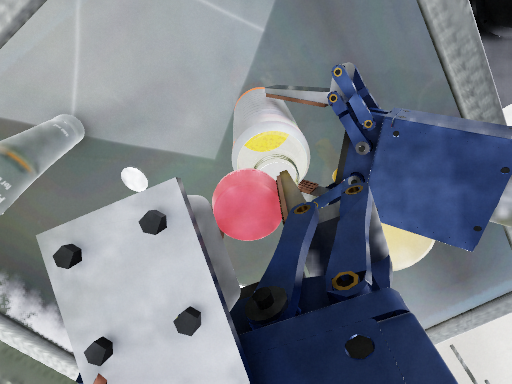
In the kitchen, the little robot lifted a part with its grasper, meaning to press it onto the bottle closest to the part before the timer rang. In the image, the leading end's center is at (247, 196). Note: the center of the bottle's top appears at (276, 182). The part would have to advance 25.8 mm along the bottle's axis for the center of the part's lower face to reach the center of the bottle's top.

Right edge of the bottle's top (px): (299, 178)
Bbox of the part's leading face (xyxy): [214, 167, 279, 223]
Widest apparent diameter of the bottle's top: 46 px
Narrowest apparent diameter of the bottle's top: 40 px
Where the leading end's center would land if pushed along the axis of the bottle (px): (246, 176)
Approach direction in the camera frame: [-0.05, -0.48, 0.87]
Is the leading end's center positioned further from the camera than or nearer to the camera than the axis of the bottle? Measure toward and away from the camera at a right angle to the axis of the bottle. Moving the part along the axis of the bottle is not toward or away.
Nearer
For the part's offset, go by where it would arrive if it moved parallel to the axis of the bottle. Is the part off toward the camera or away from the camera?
toward the camera
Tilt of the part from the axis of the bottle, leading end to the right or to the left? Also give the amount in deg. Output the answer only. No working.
0.2° left
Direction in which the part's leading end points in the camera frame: [-0.05, -0.49, 0.87]
